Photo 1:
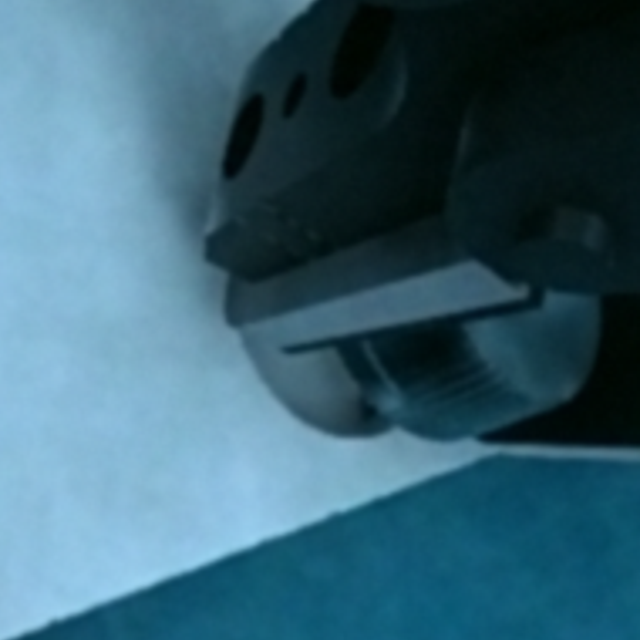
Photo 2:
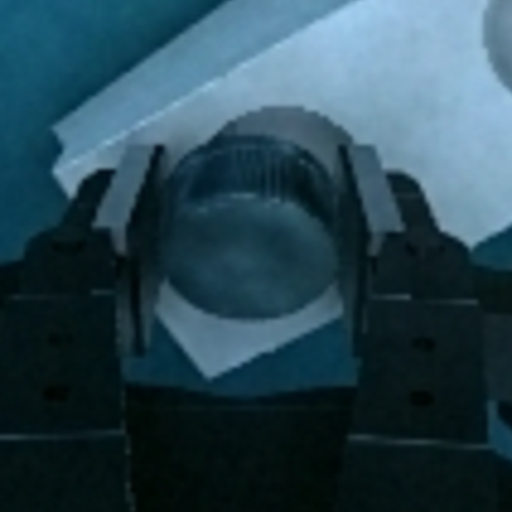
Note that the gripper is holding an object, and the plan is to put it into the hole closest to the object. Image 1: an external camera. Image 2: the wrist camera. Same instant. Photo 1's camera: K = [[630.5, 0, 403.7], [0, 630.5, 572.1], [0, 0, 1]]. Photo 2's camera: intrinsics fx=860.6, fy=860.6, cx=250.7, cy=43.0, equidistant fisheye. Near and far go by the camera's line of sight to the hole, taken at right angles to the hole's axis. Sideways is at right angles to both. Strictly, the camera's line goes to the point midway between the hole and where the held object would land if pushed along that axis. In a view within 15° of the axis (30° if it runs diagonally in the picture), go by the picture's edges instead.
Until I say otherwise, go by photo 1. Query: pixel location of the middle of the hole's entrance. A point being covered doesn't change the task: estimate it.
[354, 305]

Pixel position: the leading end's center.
[420, 314]

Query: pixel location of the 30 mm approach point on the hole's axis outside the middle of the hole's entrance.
[554, 248]

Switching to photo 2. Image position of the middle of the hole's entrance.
[280, 187]

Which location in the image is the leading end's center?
[250, 203]

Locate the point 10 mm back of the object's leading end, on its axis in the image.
[249, 240]

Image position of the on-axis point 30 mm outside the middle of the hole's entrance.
[286, 268]

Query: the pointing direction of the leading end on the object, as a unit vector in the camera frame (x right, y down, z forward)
[0.02, -0.49, 0.87]

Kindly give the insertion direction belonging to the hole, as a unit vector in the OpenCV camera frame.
[0.00, -0.26, 0.96]

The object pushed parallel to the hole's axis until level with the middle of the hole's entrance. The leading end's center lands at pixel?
[250, 188]

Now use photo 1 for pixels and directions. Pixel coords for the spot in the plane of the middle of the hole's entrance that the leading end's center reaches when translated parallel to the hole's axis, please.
[388, 322]

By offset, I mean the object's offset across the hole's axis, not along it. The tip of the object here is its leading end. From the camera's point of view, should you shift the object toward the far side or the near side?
The near side

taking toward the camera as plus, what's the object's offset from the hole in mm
-4.8 mm

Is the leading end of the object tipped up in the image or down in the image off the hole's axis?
down

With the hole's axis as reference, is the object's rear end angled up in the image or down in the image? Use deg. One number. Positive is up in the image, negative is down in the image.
11.2

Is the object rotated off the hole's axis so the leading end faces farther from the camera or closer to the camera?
closer

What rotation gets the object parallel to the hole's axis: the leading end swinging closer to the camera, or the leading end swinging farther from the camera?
farther

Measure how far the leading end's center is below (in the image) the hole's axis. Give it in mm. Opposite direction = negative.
2.9

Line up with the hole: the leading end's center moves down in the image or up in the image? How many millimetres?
2.9 mm up
